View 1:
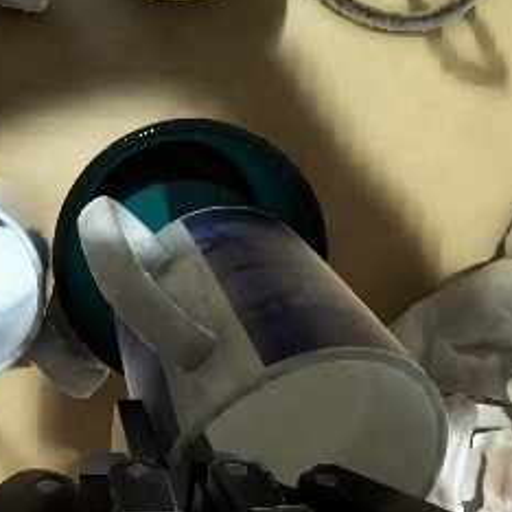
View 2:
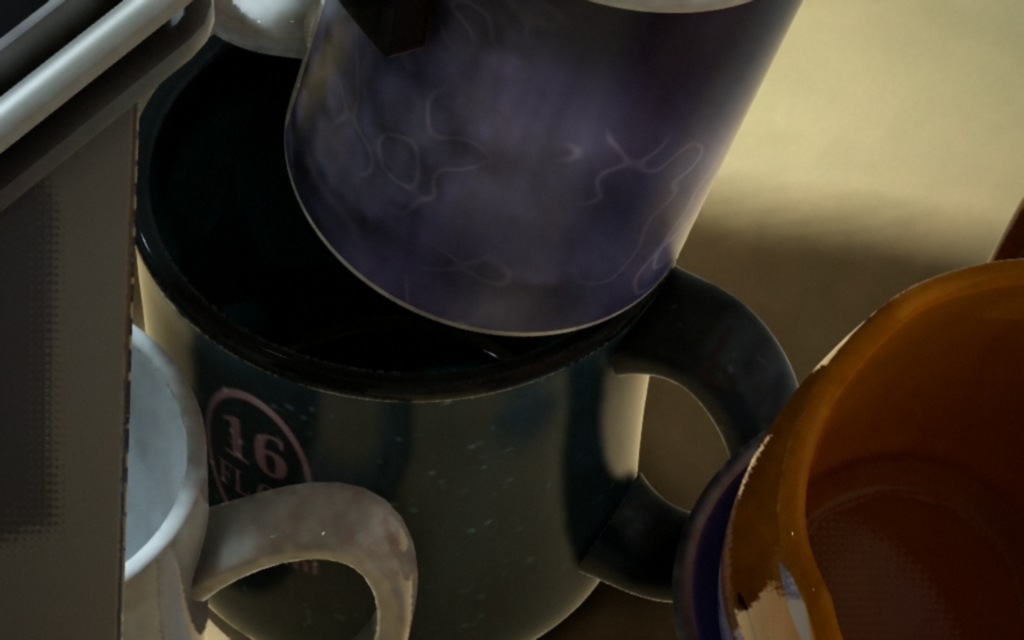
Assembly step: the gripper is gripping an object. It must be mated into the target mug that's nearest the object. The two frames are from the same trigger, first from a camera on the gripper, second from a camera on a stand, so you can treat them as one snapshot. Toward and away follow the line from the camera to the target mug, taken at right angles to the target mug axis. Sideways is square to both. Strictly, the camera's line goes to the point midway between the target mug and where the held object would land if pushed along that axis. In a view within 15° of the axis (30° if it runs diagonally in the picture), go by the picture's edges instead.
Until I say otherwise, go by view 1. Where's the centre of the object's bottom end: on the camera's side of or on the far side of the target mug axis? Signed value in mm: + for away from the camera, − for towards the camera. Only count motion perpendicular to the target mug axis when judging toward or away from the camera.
15.4
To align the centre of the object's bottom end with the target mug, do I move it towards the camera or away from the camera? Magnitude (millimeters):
15.4 mm towards
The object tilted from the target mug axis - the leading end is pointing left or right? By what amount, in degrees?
1° left
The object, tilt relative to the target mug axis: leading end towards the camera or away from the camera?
Towards
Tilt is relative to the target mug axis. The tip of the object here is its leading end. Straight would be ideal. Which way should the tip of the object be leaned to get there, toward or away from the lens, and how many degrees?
Away from the lens, 12°
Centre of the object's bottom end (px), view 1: (219, 307)
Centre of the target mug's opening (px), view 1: (194, 263)
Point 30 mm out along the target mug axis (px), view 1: (206, 285)
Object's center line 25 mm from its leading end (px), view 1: (238, 344)
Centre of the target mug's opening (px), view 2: (410, 174)
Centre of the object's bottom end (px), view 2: (488, 165)
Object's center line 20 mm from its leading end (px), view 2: (515, 96)
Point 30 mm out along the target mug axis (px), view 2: (415, 56)
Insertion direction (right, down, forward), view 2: [-0.05, 0.66, 0.75]
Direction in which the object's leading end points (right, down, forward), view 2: [-0.24, 0.57, 0.78]
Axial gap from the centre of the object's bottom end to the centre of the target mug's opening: 10.2 mm
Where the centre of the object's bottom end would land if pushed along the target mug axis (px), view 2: (486, 204)
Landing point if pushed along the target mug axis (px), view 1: (214, 299)
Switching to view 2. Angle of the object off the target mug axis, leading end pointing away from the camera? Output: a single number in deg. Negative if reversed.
5
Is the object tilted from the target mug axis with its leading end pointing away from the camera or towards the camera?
Away
